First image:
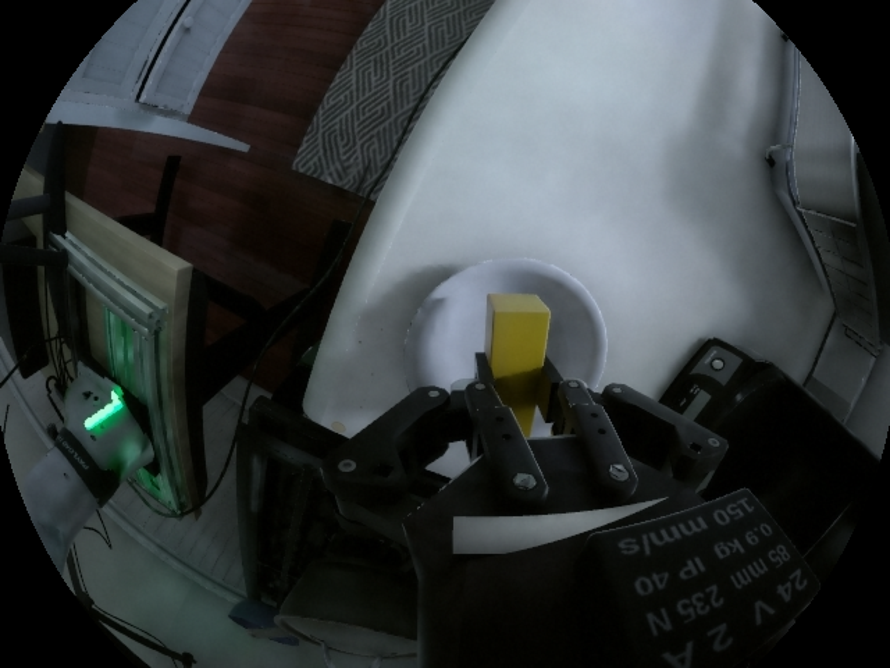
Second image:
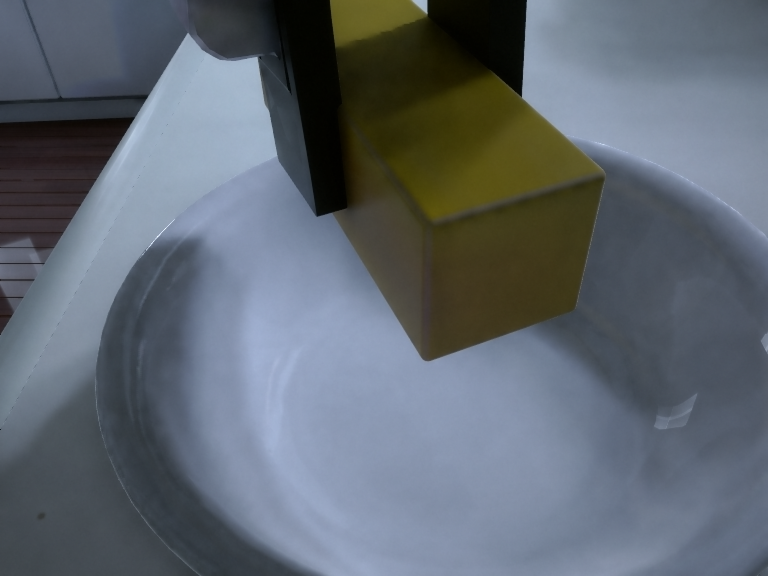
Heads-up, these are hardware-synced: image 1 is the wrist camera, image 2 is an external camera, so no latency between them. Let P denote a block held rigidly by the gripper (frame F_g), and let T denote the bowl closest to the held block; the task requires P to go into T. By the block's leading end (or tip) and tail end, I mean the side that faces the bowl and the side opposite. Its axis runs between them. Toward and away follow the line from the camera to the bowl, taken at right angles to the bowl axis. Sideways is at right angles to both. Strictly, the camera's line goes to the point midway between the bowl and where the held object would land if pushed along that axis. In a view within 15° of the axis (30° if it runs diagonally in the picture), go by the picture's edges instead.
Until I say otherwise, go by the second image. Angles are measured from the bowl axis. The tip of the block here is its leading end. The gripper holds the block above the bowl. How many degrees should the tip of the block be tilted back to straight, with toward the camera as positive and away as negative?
+2.1°

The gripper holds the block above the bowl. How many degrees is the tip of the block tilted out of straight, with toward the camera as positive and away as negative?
-2.1°

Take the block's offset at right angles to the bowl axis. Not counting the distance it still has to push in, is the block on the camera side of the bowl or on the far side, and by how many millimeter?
On the far side, 7.4 mm.

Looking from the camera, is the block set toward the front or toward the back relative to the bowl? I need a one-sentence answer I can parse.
It is set toward the back.

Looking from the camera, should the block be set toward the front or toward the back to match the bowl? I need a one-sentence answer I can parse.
It should be set toward the front.

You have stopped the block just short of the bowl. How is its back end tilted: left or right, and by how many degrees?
Right, 1.6°

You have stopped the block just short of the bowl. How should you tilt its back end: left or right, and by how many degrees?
Left, 1.6°

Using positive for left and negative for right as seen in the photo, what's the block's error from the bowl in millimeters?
+11.3 mm

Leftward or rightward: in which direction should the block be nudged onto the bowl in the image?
Rightward
